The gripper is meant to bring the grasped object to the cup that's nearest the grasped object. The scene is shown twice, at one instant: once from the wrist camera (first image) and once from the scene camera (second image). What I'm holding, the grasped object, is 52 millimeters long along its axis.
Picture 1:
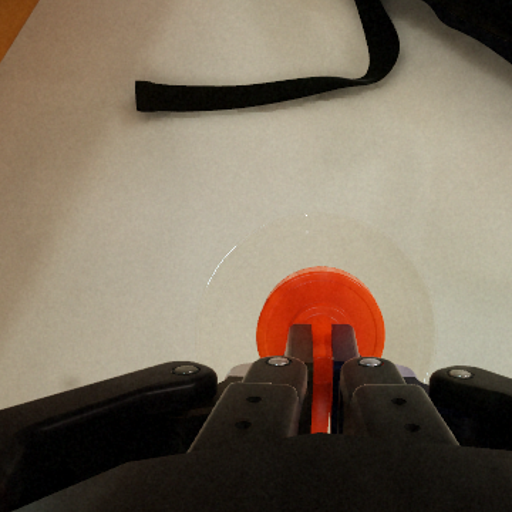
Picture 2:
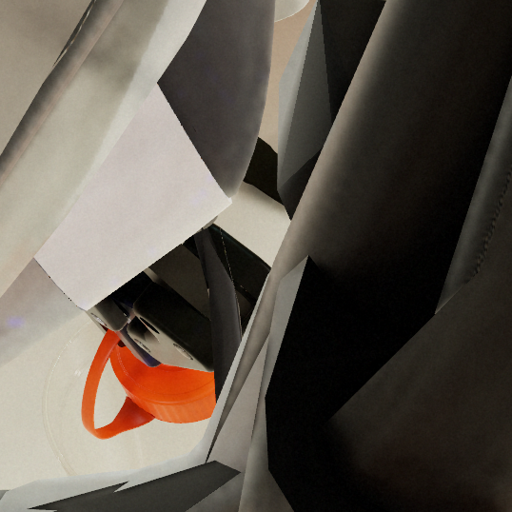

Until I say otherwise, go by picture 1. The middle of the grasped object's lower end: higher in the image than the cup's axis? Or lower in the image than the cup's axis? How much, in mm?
Lower, 5.5 mm
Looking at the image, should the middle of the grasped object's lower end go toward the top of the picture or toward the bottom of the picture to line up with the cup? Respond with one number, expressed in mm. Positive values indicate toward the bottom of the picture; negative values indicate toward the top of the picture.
-5.5
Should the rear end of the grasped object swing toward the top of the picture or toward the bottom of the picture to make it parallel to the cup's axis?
Up
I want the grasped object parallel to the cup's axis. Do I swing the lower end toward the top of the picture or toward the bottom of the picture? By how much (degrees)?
Down, 20°
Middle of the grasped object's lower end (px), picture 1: [320, 330]
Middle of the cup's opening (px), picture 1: [317, 325]
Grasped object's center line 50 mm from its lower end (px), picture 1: [322, 372]
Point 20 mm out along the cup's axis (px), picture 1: [317, 316]
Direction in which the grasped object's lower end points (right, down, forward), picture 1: [-0.06, 0.01, 1.00]
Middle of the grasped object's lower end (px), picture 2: [185, 359]
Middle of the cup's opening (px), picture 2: [196, 397]
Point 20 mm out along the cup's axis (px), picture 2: [195, 354]
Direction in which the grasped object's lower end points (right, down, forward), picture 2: [0.24, 0.47, 0.85]
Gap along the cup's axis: 23.3 mm
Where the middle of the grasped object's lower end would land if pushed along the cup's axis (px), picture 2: [186, 410]
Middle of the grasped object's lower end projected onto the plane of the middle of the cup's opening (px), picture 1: [320, 340]
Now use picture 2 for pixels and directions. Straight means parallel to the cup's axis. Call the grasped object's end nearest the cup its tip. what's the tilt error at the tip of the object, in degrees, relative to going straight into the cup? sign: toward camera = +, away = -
-15°
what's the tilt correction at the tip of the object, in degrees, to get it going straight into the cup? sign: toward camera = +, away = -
+15°
